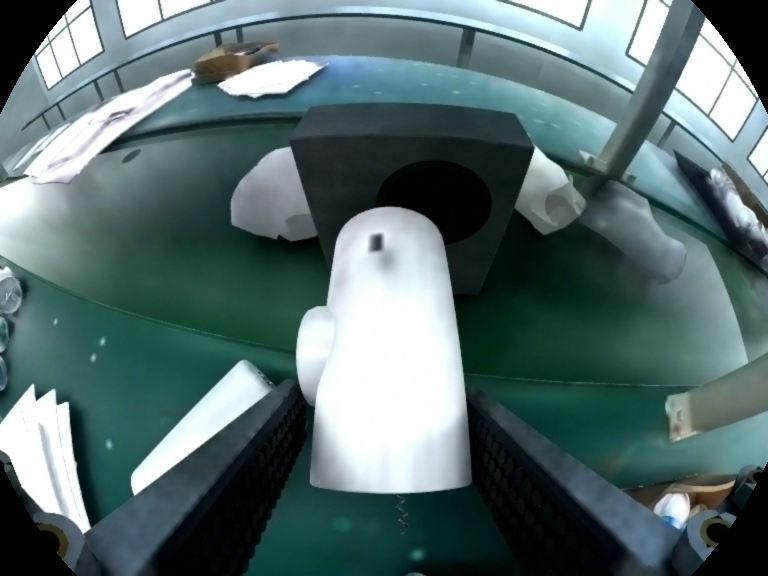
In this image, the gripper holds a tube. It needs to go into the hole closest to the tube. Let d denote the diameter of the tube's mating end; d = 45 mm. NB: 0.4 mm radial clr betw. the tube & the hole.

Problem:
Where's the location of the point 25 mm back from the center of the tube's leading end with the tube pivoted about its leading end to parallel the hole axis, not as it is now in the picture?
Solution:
x=384, y=296
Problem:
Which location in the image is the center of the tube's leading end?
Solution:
x=389, y=245
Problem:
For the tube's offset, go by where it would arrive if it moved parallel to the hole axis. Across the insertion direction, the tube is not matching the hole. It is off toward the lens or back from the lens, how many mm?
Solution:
Back from the lens, 4 mm.
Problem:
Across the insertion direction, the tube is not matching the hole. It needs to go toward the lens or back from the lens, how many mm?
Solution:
Toward the lens, 4 mm.
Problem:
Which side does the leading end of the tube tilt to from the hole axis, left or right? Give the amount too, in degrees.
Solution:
5° left
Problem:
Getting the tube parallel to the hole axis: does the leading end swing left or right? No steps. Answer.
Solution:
Right
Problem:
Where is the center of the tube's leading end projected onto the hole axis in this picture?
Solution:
x=435, y=241
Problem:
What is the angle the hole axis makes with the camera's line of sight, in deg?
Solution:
43
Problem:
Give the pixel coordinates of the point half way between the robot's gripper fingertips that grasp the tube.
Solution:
x=380, y=416
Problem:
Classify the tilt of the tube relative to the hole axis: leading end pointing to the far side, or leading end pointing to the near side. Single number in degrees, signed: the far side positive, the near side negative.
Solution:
+4
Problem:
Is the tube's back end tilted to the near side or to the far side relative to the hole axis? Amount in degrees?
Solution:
4° to the near side
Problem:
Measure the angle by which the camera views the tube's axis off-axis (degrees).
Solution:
46
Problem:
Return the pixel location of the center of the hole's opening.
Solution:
x=434, y=208
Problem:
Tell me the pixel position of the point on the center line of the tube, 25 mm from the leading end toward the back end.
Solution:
x=390, y=293
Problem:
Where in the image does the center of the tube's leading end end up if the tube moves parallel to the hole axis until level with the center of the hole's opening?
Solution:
x=393, y=212
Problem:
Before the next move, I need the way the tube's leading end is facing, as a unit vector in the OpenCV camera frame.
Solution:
[0.01, -0.81, 0.59]
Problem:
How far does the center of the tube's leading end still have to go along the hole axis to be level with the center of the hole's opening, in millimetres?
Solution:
20 mm
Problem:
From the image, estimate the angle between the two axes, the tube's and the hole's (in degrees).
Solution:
7
